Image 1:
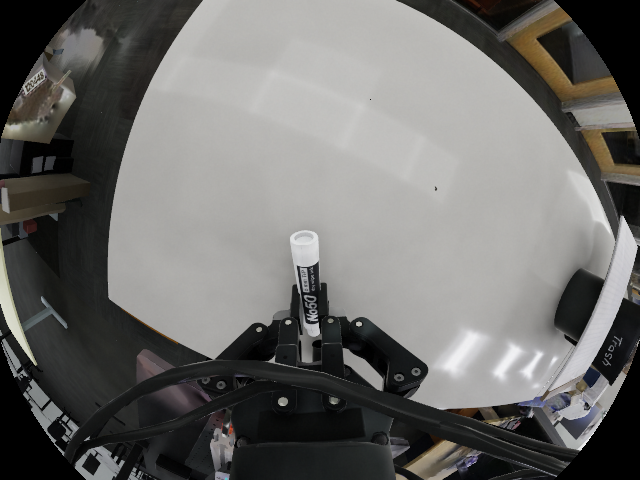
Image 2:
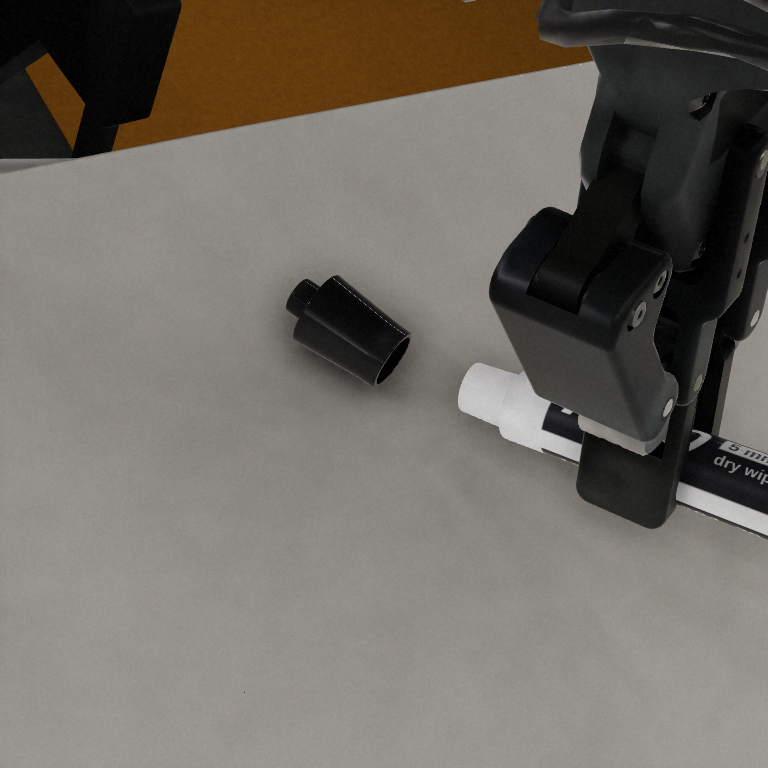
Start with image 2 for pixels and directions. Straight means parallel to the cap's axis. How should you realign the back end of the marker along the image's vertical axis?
Tilt it down
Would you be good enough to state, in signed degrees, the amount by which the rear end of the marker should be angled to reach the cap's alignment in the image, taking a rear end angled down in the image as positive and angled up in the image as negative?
+12.9°
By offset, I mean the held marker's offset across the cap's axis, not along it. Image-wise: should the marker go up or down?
Down
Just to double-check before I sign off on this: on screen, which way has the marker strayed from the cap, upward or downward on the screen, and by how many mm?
Upward, 5.3 mm
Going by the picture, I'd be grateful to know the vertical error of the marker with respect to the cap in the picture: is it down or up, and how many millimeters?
Up, 5.3 mm
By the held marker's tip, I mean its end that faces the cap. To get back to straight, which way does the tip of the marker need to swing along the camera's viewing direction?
Toward the camera
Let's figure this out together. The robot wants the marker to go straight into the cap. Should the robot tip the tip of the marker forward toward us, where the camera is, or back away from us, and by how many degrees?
Forward toward us, 14.5 degrees.
